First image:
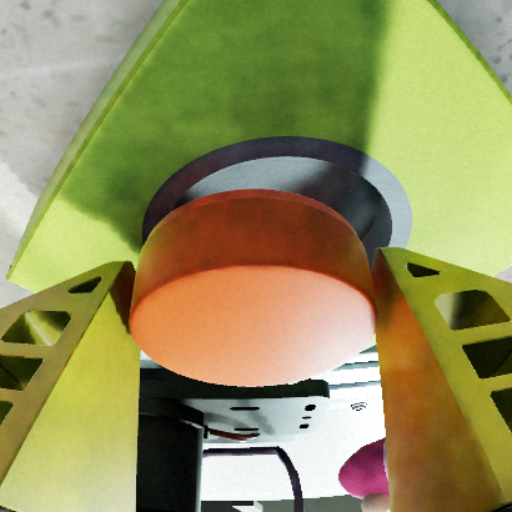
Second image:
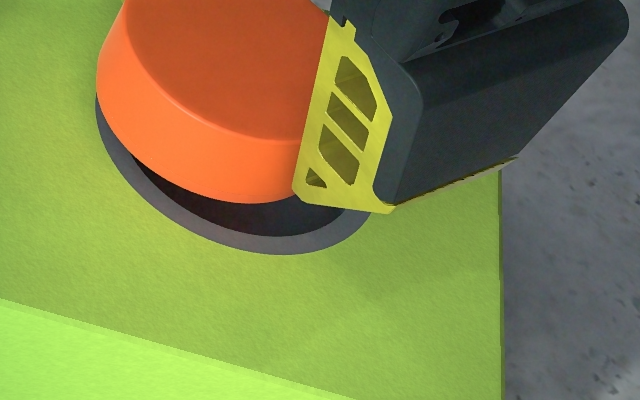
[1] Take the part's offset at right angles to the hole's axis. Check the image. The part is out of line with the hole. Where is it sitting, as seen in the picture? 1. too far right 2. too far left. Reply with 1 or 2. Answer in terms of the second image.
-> 2
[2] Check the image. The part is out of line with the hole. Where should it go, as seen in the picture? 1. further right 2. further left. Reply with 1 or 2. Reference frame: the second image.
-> 1
